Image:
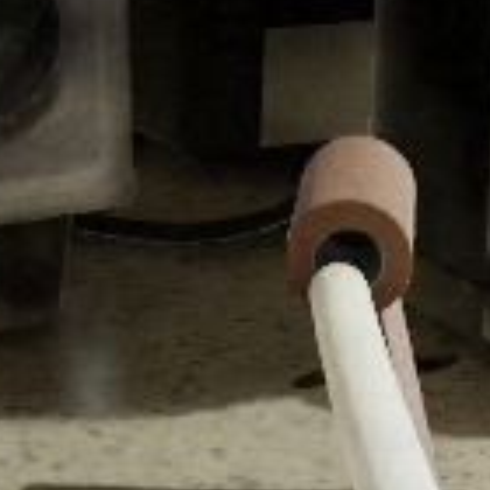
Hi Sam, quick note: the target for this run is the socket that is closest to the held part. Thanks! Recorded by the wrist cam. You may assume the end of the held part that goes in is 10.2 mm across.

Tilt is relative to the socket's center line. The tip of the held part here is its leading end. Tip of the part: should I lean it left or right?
Right.
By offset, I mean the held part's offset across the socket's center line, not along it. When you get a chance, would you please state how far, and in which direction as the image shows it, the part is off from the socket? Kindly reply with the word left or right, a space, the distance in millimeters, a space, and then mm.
left 1 mm
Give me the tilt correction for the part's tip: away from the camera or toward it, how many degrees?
Toward the camera, 2.2°
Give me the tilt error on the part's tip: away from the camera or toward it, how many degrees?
Away from the camera, 2.2°
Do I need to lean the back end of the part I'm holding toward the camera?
No.
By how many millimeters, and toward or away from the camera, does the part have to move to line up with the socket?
5 mm toward the camera.
